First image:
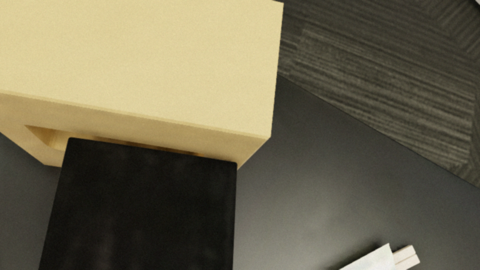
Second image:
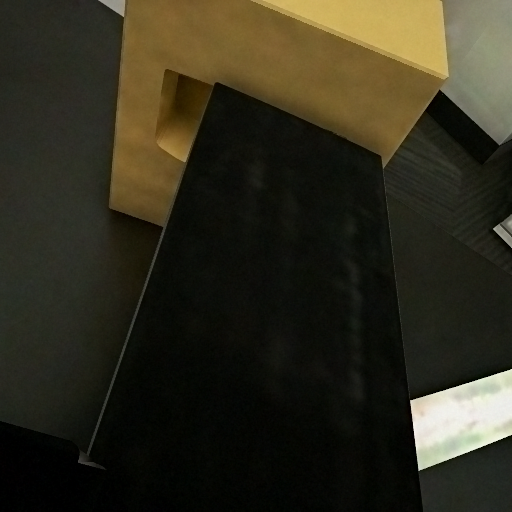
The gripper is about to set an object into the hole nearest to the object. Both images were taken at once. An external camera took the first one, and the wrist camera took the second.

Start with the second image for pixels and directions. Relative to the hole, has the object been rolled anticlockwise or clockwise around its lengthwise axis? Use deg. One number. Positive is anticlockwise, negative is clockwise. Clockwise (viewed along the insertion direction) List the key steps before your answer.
Across its leading end, its midline runs from [199, 121] to [356, 188]
Matched to the hole, that would run from [197, 127] to [360, 183]
So it's rolled about 5° clockwise
So: -5

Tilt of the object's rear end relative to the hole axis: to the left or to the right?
right

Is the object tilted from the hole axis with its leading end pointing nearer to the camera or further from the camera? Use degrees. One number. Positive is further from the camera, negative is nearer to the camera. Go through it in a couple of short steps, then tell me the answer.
Leading end at [281, 156]
50 mm back along its center line: [265, 277]
If it were straight, that would be at [248, 287]
The difference has a component of 12.8 px nearer to the camera
At about 2.38 px/mm, that's 12.8 / 2.38 = 5.4 mm
Its rear end leans asin(5.4 / 50) = 6° that way, so its leading end points further from the camera
So: +6

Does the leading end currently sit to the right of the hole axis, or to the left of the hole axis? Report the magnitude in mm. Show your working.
Leading end at [281, 156], hole at [244, 144]
Gap along the axis ≈ 2.8 mm
Pushed straight in, it lands at [282, 150]
Its miss has a component of 38.7 px to the right
Scale that way ≈ 3.21 px/mm
Offset = 38.7 / 3.21 = 12.1 mm
So: right, 12.1 mm
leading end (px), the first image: [153, 162]
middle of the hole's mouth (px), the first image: [121, 151]
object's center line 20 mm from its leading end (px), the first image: [145, 219]
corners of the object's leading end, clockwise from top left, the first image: [68, 135], [238, 159], [217, 183], [76, 165]
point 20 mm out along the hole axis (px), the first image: [109, 208]
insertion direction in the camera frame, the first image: [0.12, -0.95, 0.30]
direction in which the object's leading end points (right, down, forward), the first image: [0.04, -0.92, 0.40]
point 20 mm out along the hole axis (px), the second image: [229, 187]
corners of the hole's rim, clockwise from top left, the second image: [165, 66], [349, 137], [308, 207], [151, 150]
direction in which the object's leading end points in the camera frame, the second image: [0.11, -0.72, 0.69]
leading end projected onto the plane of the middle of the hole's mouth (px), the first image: [155, 155]

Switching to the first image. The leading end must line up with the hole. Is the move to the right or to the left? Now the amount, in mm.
left, 11.5 mm
